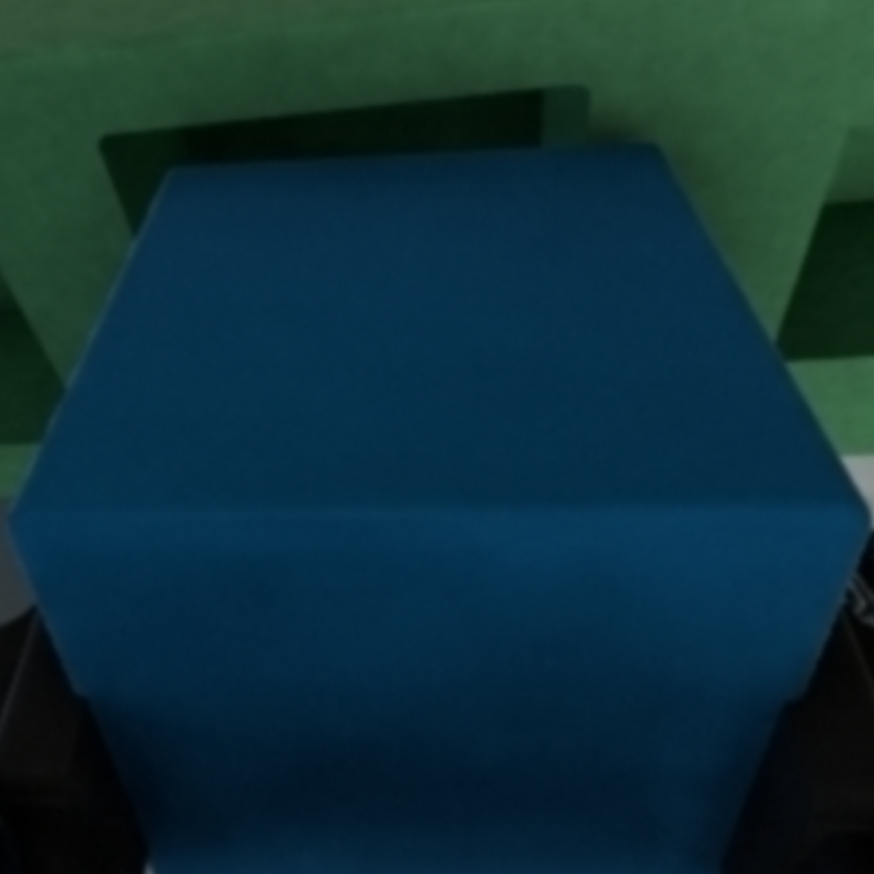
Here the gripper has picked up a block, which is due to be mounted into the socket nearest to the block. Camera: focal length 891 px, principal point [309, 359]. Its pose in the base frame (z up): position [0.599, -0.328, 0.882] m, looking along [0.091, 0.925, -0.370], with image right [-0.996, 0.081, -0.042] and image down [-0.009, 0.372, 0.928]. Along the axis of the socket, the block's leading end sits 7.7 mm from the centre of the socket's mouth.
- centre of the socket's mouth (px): [361, 294]
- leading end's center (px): [411, 353]
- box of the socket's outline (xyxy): [93, 81, 592, 433]
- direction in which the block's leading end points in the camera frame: [0.07, -0.60, 0.80]
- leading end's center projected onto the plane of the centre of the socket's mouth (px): [409, 306]
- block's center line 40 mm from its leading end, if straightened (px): [425, 700]
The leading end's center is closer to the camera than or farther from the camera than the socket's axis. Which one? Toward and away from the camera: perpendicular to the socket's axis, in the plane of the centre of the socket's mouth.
farther
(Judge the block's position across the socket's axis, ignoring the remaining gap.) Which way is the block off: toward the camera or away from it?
Away from the camera, 2.2 mm.
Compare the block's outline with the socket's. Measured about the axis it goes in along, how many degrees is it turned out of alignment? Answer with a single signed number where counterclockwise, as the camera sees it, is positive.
-3 degrees
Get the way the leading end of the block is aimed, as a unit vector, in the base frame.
[0.00, 0.52, -0.85]
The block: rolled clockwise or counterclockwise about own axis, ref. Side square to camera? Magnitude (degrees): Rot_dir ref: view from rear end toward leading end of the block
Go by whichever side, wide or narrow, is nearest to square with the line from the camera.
0°
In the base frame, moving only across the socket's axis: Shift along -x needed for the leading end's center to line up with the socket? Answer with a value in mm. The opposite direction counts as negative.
-5.8
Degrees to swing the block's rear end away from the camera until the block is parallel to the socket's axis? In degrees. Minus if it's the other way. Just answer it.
12
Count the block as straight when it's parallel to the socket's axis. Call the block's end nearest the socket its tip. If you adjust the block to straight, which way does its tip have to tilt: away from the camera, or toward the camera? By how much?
Toward the camera, 12 degrees
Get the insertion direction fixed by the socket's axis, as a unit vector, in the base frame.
[0.02, 0.34, -0.94]
